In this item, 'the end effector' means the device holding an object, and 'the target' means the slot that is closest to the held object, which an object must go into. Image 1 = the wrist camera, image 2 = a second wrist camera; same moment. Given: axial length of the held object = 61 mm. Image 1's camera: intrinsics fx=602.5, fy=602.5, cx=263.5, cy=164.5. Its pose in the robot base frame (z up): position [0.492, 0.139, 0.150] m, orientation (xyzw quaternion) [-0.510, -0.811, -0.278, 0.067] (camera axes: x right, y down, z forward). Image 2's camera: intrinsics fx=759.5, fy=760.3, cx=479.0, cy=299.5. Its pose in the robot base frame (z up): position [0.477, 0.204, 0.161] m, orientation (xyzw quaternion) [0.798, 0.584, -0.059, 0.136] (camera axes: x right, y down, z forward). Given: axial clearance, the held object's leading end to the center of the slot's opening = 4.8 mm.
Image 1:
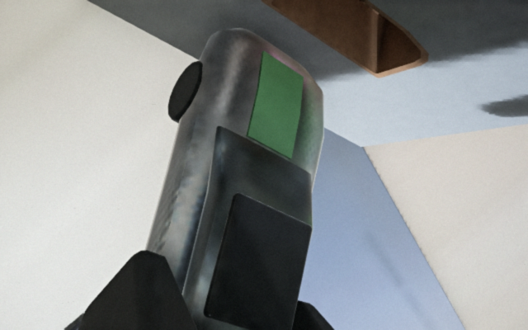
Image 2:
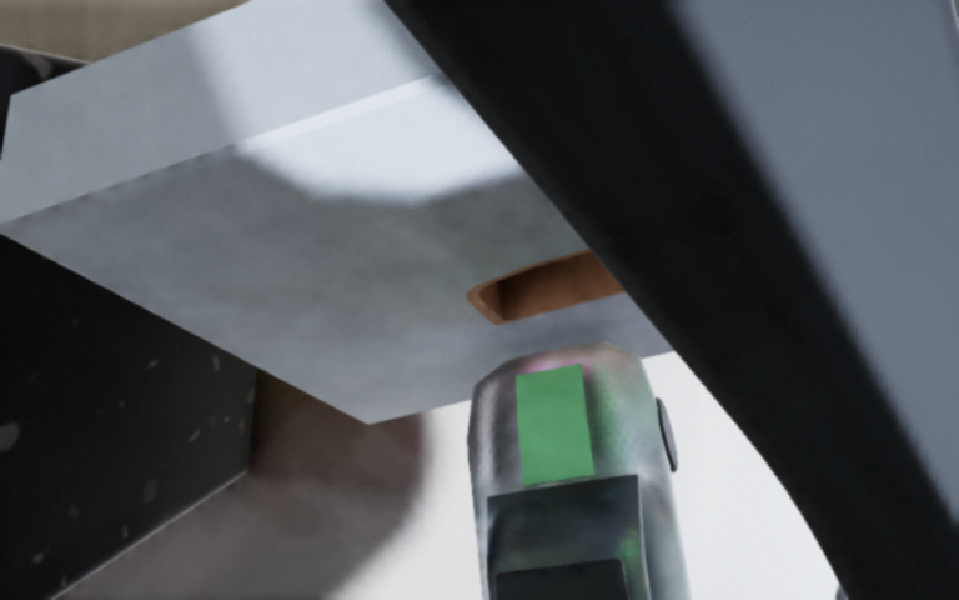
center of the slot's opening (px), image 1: [354, 30]
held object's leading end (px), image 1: [272, 52]
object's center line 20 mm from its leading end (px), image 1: [242, 169]
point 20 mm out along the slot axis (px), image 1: [331, 152]
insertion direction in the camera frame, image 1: [0.21, -0.94, 0.27]
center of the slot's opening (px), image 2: [587, 277]
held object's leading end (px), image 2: [554, 354]
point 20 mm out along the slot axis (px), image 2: [624, 441]
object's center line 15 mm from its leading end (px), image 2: [570, 468]
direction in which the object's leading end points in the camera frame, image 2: [-0.08, -0.89, 0.45]
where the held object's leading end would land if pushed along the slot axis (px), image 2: [548, 321]
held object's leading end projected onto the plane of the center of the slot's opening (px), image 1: [278, 25]
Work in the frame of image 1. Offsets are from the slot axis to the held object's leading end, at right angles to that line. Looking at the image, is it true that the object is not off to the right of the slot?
Yes
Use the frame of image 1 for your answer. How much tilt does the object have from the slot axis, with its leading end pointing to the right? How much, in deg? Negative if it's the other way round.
+1
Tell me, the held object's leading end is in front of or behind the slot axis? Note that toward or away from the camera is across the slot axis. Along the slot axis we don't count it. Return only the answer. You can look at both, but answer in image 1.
behind
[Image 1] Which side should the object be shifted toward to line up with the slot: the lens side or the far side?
the lens side
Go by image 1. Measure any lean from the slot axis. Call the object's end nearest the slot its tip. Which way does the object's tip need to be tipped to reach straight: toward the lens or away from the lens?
Toward the lens, by 4°.
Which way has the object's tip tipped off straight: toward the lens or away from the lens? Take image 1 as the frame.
Away from the lens, by 4°.
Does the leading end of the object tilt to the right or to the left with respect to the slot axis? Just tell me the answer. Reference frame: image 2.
right
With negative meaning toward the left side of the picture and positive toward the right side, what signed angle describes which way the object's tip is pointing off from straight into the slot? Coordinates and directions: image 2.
+3°
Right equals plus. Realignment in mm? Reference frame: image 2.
5.9 mm
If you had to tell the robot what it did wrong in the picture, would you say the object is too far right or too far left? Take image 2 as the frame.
I'd say it's too far left.
